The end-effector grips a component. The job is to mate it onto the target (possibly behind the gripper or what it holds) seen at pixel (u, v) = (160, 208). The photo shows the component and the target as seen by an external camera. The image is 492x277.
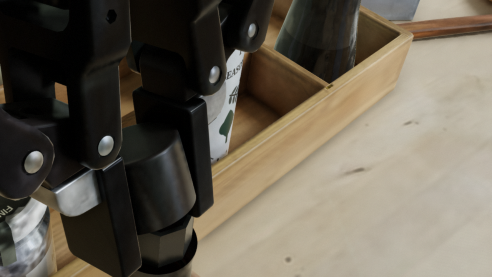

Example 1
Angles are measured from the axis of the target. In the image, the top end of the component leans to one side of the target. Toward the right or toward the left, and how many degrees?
Toward the left, 20°
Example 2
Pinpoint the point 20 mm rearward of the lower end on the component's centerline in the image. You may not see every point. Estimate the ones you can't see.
[128, 144]
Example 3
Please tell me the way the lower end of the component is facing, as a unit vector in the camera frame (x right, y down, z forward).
[0.23, 0.88, 0.42]
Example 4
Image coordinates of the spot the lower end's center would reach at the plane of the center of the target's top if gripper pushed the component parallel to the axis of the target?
[148, 240]
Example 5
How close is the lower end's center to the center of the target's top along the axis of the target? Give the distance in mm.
14.7 mm
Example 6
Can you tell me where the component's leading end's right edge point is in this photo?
[196, 196]
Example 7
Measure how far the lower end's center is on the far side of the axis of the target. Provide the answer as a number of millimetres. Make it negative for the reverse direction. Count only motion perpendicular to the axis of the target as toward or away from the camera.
-12.5
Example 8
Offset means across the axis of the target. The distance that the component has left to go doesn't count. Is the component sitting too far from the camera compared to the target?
No
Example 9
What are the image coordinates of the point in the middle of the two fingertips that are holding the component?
[145, 229]
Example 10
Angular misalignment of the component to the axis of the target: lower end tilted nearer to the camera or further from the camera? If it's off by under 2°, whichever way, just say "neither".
Nearer
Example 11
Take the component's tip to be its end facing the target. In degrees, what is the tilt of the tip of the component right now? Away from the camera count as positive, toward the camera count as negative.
-20°
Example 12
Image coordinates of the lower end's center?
[150, 208]
